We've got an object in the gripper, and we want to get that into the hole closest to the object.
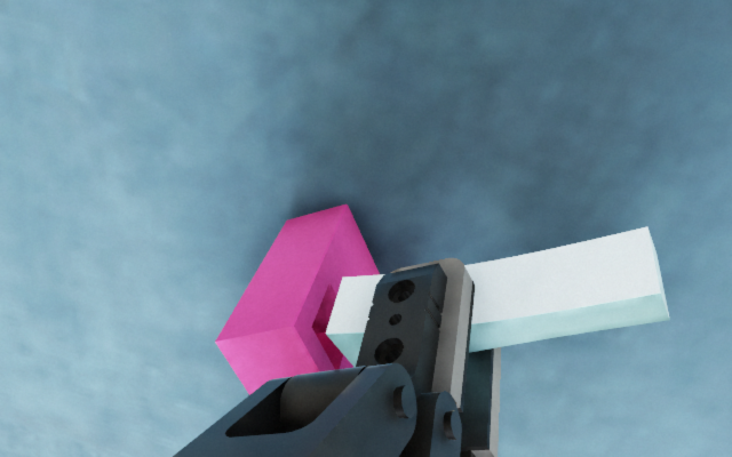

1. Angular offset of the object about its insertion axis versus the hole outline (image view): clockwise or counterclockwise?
counterclockwise
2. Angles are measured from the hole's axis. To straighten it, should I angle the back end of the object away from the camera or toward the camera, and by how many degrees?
Away from the camera, 7 degrees
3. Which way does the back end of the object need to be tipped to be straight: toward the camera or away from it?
The back end needs to be tipped away from the camera.
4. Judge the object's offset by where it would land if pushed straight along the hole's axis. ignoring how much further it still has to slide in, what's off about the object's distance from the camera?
it's too close
